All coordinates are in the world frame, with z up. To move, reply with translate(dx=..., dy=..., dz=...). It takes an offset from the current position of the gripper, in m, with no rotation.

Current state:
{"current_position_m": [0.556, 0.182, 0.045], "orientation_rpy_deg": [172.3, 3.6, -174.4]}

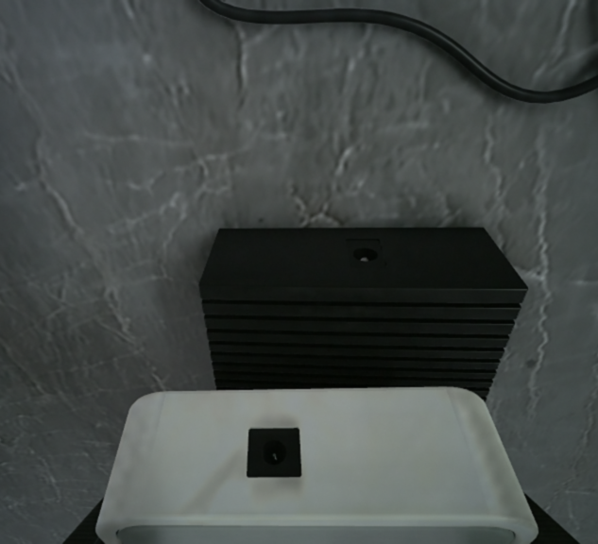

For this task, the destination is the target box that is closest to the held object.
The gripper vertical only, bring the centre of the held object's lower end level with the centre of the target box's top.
translate(dx=0.000, dy=0.000, dz=-0.011)
